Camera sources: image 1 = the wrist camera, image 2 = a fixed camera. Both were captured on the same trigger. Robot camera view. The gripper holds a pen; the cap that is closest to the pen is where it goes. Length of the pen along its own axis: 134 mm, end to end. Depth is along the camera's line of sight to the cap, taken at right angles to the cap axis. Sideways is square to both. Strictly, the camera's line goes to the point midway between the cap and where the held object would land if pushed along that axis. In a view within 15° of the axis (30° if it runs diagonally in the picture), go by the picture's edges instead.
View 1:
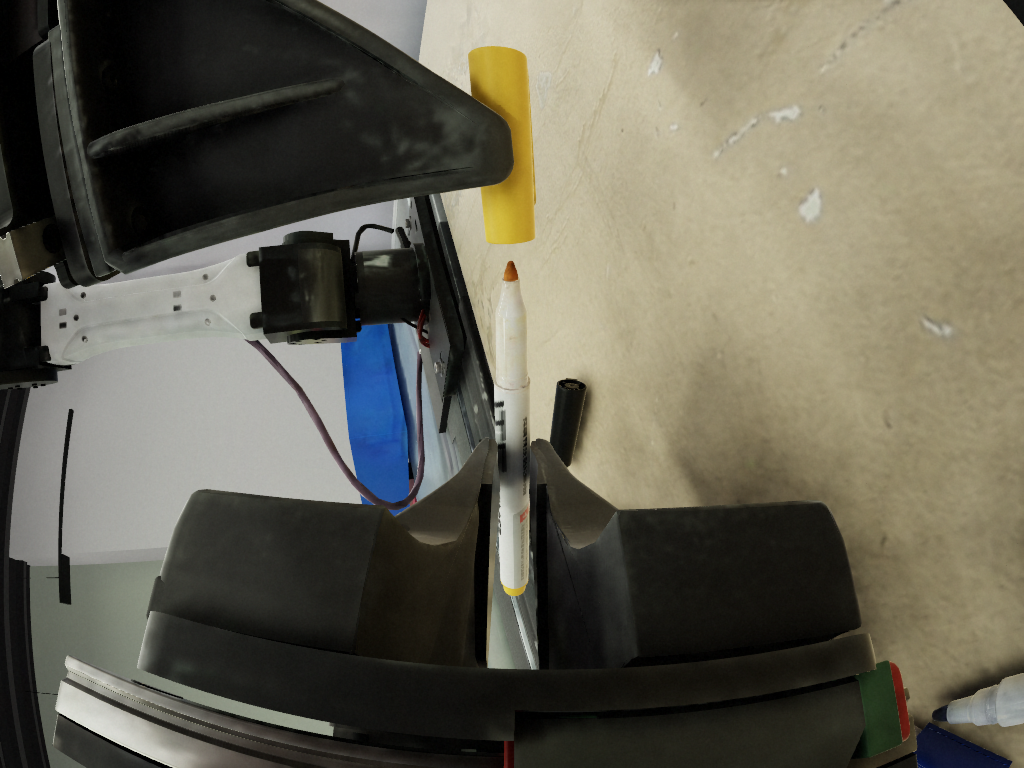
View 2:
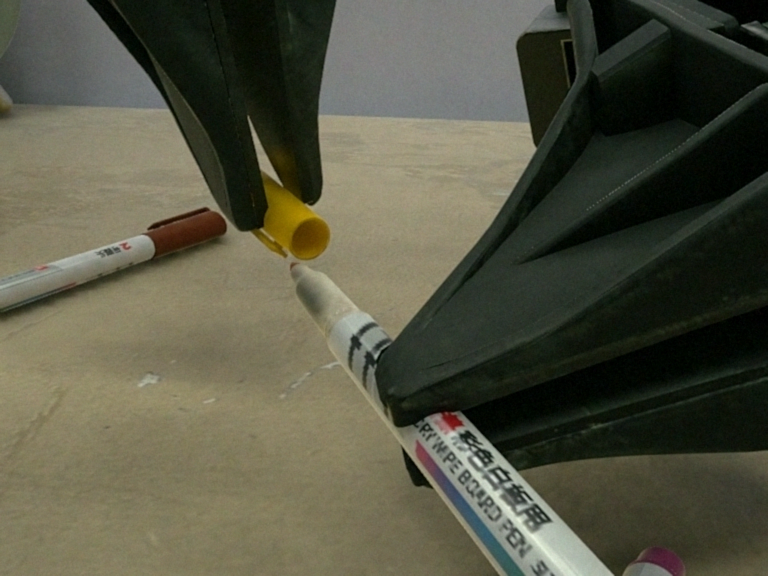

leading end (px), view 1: [510, 261]
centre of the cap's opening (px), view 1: [510, 239]
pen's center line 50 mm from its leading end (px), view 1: [512, 427]
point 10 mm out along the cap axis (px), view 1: [514, 282]
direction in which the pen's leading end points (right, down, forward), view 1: [-0.01, -0.83, -0.55]
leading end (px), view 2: [292, 264]
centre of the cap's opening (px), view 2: [309, 239]
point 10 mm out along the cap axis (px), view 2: [329, 256]
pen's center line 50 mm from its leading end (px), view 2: [387, 377]
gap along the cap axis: 6.9 mm
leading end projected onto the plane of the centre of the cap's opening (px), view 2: [279, 252]
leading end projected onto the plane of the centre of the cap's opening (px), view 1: [508, 232]
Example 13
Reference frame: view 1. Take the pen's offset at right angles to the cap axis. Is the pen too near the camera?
No
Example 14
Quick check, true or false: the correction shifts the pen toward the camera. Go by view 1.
True
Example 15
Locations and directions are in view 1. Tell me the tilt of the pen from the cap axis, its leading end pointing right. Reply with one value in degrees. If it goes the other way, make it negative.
3
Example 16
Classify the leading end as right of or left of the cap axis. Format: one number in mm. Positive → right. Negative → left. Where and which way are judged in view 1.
-0.4
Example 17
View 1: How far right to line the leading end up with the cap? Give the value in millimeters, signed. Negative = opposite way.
0.4
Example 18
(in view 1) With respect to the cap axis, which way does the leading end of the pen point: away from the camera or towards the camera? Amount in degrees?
towards, 5°
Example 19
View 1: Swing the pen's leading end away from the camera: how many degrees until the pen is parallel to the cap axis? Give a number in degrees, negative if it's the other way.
5
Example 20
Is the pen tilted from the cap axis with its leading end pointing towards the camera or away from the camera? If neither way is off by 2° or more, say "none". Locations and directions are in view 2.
away
